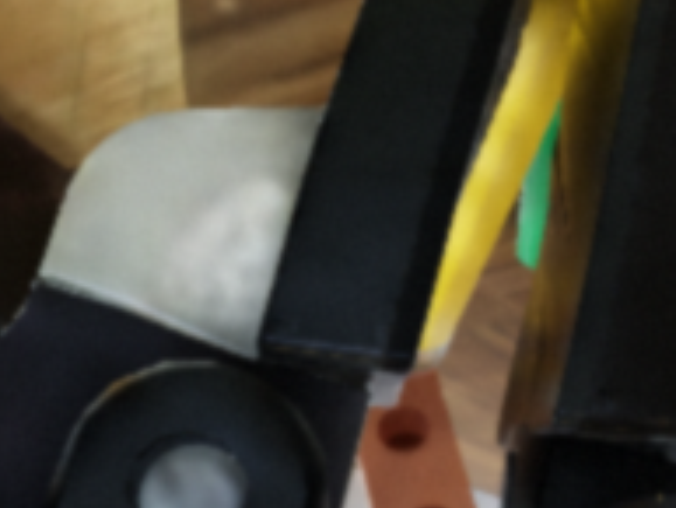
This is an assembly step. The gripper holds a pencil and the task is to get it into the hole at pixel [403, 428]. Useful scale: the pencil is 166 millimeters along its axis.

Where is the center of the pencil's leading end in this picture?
[413, 359]
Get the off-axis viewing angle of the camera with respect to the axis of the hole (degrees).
22
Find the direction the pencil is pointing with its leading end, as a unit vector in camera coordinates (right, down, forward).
[-0.07, 0.41, 0.91]
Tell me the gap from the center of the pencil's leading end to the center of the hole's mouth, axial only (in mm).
11
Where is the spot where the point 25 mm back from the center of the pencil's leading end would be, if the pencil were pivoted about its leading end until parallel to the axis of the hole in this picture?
[408, 279]
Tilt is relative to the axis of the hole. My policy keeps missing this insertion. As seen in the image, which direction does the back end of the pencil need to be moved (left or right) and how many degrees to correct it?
Left, 6 degrees
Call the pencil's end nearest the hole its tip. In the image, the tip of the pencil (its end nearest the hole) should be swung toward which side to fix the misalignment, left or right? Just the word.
right
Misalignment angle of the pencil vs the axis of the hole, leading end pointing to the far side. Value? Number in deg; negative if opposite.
12
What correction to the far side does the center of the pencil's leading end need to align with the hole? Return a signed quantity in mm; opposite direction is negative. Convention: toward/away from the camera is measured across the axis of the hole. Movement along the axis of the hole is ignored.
-7
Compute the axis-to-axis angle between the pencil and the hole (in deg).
13
